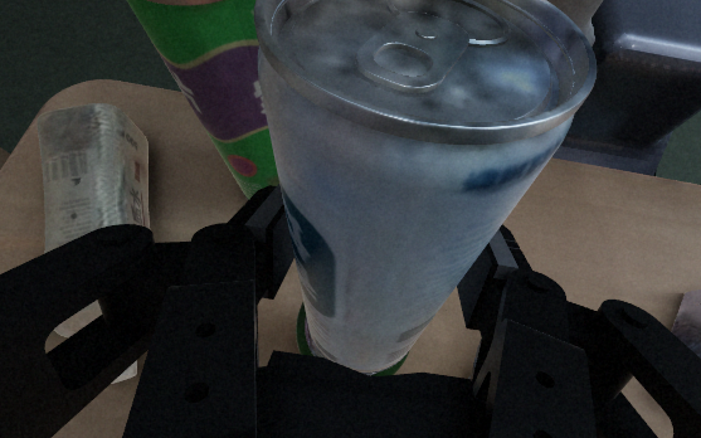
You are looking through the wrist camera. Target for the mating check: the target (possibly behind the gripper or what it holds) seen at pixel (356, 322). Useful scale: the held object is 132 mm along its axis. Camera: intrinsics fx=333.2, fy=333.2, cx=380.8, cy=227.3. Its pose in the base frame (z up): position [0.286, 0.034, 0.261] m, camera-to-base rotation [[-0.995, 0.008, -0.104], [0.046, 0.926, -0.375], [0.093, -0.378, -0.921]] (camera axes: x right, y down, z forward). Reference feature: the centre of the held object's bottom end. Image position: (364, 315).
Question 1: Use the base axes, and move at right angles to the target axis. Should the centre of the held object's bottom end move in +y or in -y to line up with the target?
+y
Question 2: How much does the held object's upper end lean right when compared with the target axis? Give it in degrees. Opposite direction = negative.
1
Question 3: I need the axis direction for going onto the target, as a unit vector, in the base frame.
[0.00, 0.00, -1.00]
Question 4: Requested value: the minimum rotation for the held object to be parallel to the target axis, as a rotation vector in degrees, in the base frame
[-11, 2, 0]
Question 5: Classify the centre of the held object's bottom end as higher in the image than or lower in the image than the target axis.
Higher
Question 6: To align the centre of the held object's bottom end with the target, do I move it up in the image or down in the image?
Down
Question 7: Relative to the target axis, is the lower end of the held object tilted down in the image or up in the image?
Down
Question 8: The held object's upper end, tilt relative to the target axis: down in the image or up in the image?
Up
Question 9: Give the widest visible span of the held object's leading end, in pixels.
111 px
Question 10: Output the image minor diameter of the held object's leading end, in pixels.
108 px
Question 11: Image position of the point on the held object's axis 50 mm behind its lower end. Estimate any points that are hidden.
(374, 267)
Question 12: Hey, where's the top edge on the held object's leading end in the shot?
(364, 265)
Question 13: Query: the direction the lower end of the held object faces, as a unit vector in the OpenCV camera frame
[-0.12, 0.55, 0.82]
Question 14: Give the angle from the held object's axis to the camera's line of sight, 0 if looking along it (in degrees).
20°
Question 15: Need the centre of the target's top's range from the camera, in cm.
17.9 cm
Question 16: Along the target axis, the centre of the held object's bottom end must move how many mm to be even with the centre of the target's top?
Hard to tell when looking along the axis: roughly 2 to 21 mm. A look from the side would help.
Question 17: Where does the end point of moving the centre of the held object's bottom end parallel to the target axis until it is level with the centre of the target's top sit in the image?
(363, 319)
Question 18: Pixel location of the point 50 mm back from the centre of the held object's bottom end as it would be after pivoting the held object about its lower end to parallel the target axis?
(371, 294)
